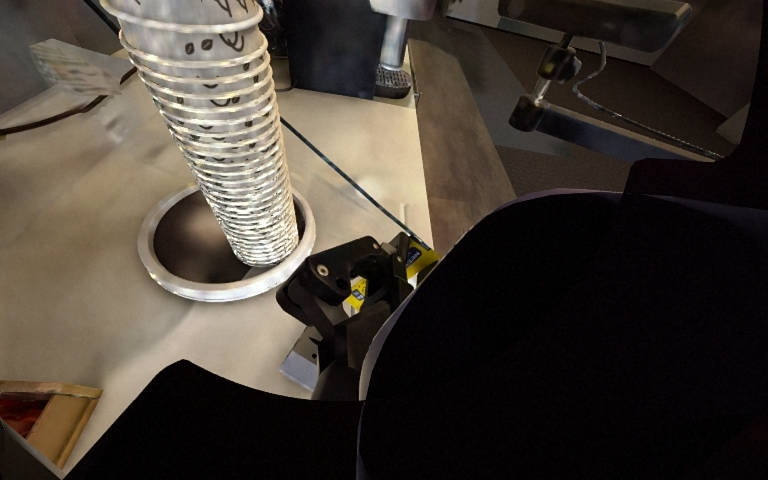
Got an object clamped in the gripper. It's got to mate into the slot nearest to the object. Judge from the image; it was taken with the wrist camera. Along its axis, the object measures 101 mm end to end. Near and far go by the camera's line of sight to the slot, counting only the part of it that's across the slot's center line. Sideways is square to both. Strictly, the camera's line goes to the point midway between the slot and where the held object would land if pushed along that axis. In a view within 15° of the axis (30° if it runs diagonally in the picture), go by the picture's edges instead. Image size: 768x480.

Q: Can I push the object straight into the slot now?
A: Not yet. Swing the object's back end 9° left, pivoting on its leading end. Shift the object 2.0 mm closer to the camera. Then push it straight in.
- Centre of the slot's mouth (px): [320, 344]
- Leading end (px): [351, 305]
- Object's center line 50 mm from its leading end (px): [385, 278]
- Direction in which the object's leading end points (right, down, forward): [-0.65, 0.59, 0.48]
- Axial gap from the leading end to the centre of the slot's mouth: 67.8 mm
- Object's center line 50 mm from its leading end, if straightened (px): [379, 271]
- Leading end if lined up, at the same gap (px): [351, 306]
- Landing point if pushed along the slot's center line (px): [321, 343]
